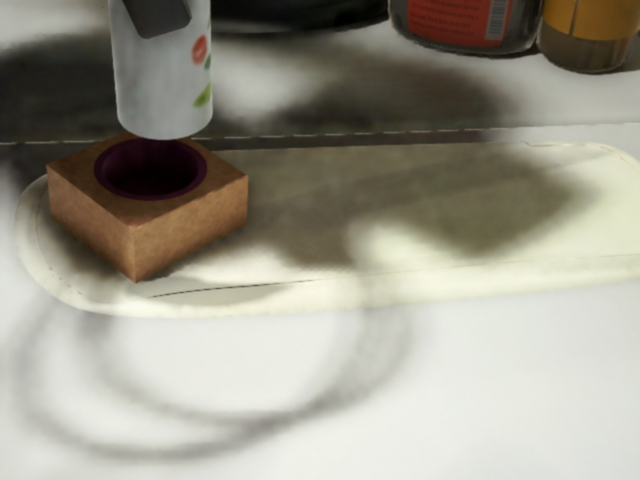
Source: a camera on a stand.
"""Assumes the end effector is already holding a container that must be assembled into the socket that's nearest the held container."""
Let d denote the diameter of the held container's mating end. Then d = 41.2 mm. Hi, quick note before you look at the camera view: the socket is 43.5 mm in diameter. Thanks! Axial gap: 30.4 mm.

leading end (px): (165, 113)
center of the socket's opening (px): (150, 167)
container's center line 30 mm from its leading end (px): (162, 53)
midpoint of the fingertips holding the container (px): (172, 5)
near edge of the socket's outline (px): (151, 195)
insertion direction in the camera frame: [-0.07, 0.79, 0.61]
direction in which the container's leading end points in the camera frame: [-0.04, 0.77, 0.64]
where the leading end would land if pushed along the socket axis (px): (166, 170)
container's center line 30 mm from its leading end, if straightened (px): (164, 52)
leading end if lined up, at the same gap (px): (149, 110)
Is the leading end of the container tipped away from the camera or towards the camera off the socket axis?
away
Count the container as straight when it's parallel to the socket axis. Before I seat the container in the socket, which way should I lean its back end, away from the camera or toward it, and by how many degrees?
Away from the camera, by 2.2 degrees.
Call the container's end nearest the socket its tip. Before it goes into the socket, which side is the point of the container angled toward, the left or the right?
It's angled toward the right.
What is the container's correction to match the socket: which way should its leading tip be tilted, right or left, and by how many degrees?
Left, 1.8 degrees
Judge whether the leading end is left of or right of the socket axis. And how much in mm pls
right, 6.9 mm
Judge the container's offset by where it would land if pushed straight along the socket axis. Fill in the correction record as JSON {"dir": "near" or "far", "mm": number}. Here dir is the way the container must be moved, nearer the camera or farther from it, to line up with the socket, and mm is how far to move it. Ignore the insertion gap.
{"dir": "far", "mm": 2.4}
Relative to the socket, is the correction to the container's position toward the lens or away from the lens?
Away from the lens
